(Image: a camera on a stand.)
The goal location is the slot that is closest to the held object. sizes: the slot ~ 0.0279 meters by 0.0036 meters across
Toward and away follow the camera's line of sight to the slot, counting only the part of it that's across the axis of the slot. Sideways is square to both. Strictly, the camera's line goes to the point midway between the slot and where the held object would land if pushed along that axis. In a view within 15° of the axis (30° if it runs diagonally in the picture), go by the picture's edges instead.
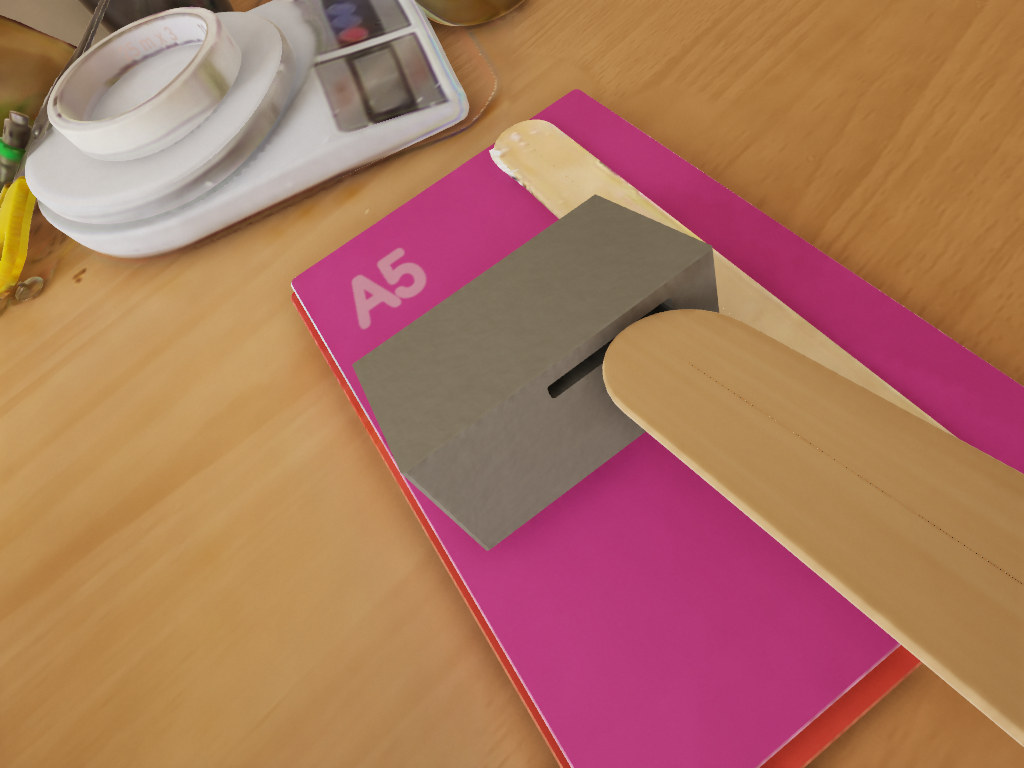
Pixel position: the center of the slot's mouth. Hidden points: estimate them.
[611, 348]
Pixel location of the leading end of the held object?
[630, 327]
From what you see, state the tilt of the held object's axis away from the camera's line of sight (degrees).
56°
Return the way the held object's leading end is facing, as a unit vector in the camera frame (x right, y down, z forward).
[-0.54, -0.54, 0.64]
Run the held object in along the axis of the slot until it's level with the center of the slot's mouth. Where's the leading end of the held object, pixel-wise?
[625, 324]
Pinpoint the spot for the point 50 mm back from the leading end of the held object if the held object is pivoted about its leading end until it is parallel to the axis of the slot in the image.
[947, 553]
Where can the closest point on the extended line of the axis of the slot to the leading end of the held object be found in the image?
[616, 351]
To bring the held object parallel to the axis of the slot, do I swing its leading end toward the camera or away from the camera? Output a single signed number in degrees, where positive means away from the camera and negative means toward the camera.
6
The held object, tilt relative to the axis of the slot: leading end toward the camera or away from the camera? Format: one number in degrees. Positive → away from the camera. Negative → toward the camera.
-6
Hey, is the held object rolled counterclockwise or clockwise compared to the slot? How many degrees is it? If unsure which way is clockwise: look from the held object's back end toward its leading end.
clockwise, 10°
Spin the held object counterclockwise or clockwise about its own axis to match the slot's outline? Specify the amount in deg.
counterclockwise, 10°
